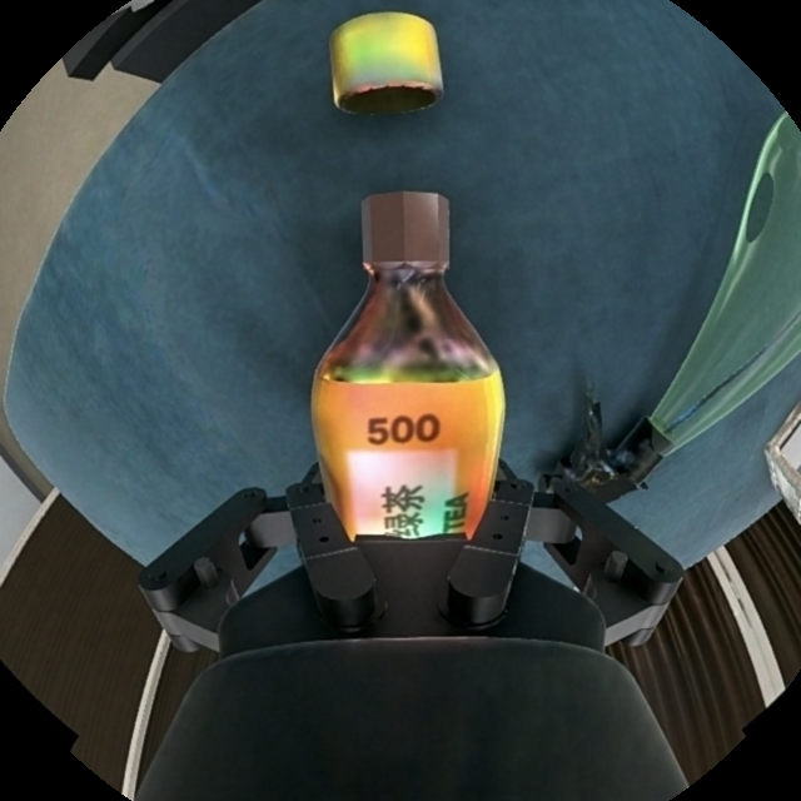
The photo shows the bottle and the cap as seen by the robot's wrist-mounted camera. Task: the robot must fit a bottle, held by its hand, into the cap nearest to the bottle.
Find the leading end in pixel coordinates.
(404, 199)
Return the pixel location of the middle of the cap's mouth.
(389, 101)
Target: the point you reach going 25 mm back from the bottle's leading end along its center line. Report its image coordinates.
(406, 274)
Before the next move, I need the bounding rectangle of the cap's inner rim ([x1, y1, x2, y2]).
[342, 86, 437, 114]
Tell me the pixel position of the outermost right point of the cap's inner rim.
(437, 98)
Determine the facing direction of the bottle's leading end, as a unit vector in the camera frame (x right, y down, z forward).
[-0.02, -0.91, -0.41]
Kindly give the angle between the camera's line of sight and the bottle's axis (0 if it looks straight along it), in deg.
79.5
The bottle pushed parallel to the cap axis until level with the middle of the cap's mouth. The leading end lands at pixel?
(395, 102)
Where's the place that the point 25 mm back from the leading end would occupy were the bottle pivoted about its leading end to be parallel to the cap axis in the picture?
(411, 272)
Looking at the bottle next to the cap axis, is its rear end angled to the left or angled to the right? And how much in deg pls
3.7 degrees left
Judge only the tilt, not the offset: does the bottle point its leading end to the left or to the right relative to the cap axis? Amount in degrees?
3.7 degrees right
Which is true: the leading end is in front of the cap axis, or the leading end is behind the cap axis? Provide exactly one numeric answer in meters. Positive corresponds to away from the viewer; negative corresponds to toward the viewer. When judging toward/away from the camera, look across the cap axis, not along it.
+0.002
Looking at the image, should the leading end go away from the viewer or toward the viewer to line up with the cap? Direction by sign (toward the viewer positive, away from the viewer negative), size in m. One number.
+0.002
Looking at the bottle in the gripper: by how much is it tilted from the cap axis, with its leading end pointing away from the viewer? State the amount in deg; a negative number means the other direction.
+8.9
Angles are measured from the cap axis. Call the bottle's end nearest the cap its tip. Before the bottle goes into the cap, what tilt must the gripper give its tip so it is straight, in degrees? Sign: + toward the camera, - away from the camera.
+8.9°
